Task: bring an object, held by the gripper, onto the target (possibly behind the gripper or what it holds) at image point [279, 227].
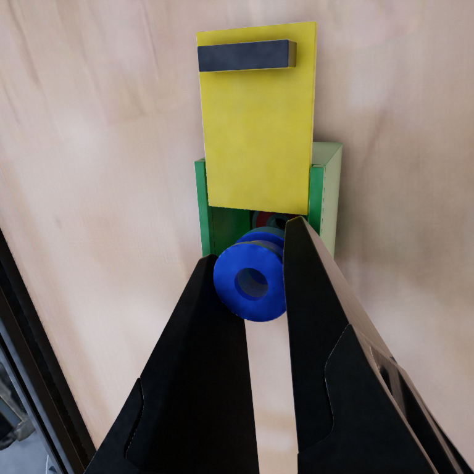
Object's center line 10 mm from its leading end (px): (256, 277)
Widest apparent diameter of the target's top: 59 px
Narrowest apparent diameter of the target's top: 53 px
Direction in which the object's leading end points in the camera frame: [0.39, -0.31, 0.87]

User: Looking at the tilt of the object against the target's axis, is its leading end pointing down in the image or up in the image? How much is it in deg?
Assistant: 5° down
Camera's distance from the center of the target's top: 11.7 cm
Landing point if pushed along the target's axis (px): (291, 230)

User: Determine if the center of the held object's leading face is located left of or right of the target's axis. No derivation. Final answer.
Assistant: Right

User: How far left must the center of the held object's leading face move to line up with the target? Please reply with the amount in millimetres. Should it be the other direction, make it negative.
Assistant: 3.9
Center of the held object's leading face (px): (269, 262)
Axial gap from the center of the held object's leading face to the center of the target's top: 22.8 mm
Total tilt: 5°
